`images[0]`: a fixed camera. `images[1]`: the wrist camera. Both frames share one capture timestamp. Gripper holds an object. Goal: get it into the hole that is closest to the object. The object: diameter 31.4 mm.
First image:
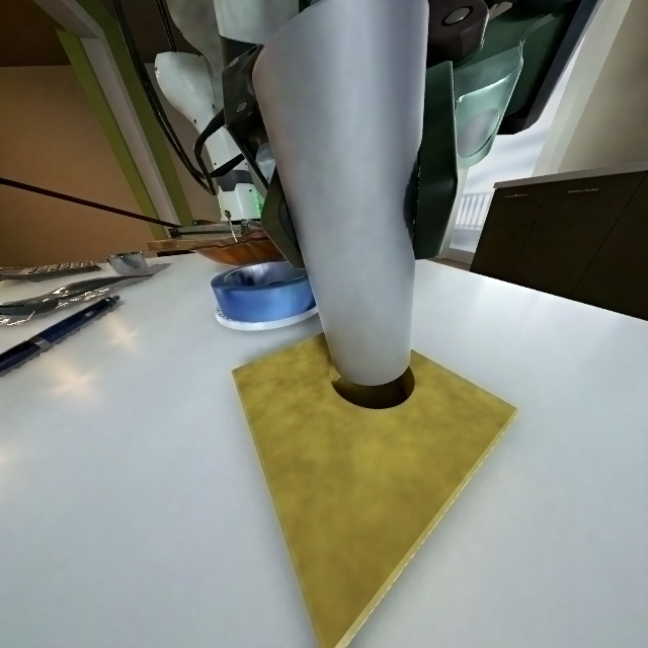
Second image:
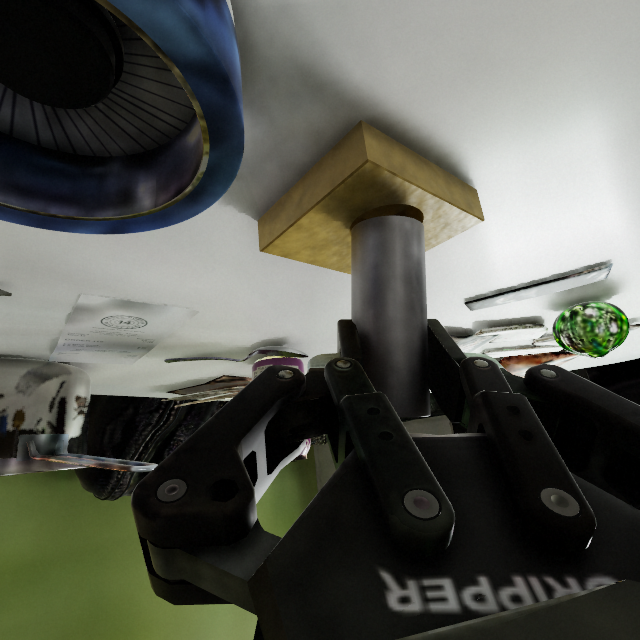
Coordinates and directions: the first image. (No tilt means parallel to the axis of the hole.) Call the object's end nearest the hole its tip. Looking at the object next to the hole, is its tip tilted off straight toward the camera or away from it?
Its tip is tilted off away from the camera.

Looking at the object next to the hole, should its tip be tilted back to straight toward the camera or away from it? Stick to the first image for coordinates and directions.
Its tip should be tilted back toward the camera.

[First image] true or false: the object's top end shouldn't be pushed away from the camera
false

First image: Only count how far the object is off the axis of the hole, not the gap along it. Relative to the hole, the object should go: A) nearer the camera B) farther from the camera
A

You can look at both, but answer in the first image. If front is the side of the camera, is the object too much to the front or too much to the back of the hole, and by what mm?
Too much to the back, 5.2 mm.

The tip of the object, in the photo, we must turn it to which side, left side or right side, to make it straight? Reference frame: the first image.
left

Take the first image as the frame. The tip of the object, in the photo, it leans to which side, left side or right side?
right

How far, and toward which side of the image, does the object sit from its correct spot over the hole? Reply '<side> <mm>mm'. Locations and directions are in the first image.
left 0.9mm
